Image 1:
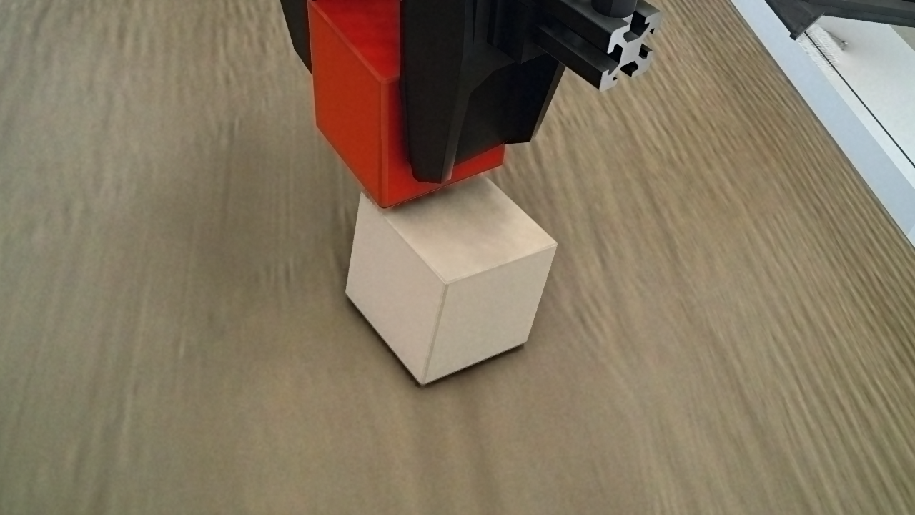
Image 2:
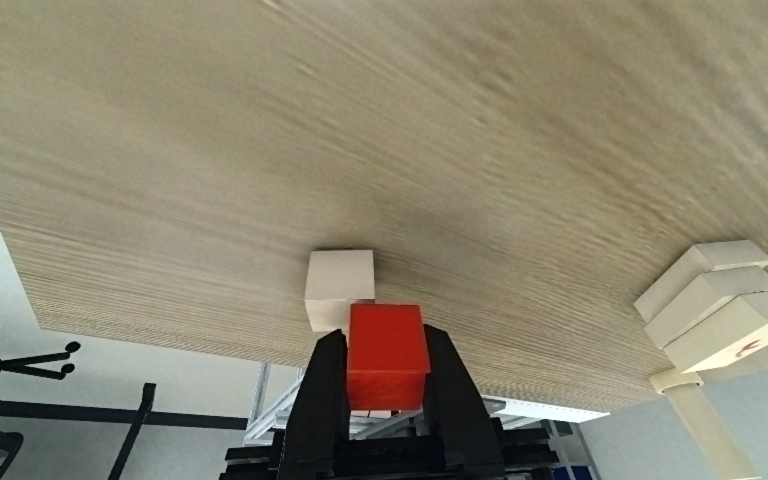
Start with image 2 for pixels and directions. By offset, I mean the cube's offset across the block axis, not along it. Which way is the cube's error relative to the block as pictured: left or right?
Right

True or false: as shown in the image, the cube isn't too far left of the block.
True

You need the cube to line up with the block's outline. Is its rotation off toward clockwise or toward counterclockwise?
It's off toward clockwise.

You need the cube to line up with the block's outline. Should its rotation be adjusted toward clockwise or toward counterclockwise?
It should be adjusted toward counterclockwise.

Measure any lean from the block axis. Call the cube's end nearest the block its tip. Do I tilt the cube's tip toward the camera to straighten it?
Yes.

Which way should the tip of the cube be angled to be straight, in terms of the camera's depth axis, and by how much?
Toward the camera, 10.6°

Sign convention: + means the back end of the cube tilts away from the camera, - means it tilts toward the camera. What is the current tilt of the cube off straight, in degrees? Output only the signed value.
-10.6

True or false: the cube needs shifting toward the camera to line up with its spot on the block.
False

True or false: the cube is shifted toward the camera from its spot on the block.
True

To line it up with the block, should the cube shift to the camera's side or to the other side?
the other side
